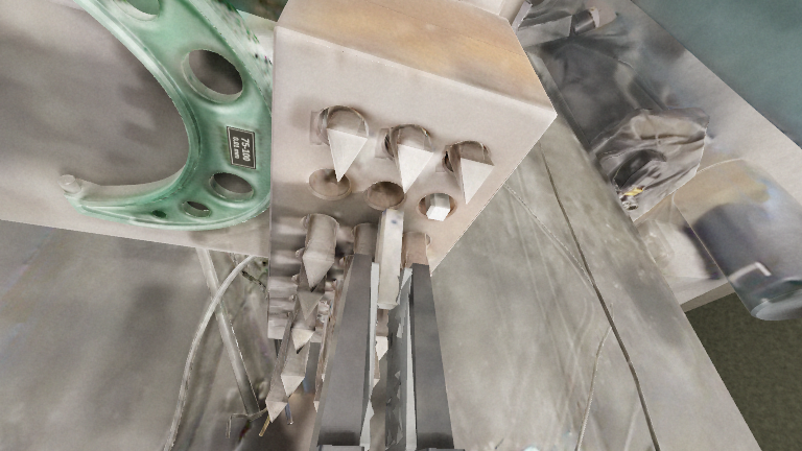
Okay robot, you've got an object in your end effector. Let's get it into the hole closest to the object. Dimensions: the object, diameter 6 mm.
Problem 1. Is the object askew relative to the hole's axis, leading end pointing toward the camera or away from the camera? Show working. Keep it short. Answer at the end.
If it were straight, the object would be seen about 51° from end-on
It's seen about 61° from end-on
Its back end leans 61 - 51 = 10° away from the camera, so its leading end points toward the camera
So: toward
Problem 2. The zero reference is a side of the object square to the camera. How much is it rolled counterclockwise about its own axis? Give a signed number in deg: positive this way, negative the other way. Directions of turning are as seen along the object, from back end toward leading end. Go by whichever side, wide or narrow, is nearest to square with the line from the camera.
-13
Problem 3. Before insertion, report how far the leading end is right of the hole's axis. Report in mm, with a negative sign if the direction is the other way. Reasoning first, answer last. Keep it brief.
Leading end at (390, 214), hole at (385, 196)
Gap along the axis ≈ 6.9 mm
Pushed straight in, it lands at (391, 196)
Its miss has a component of 5.8 px right
Scale that way ≈ 3.29 px/mm
Offset = 5.8 / 3.29 = 1.8 mm
So: 1.8
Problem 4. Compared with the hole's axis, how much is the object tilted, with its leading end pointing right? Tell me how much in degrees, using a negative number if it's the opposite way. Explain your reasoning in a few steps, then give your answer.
Leading end at (390, 214)
20 mm back along its center line: (385, 280)
If it were straight, that would be at (390, 275)
The difference has a component of 5.2 px left
At about 3.87 px/mm, that's 5.2 / 3.87 = 1.3 mm
Its back end leans asin(1.3 / 20) = 4° that way, so its leading end points right
So: 4
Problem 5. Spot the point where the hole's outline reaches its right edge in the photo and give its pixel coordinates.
(405, 196)
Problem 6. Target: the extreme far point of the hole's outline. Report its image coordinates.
(385, 209)
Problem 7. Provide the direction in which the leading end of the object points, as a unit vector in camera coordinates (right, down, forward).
[0.06, -0.89, 0.46]
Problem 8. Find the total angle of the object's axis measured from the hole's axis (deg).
11 deg
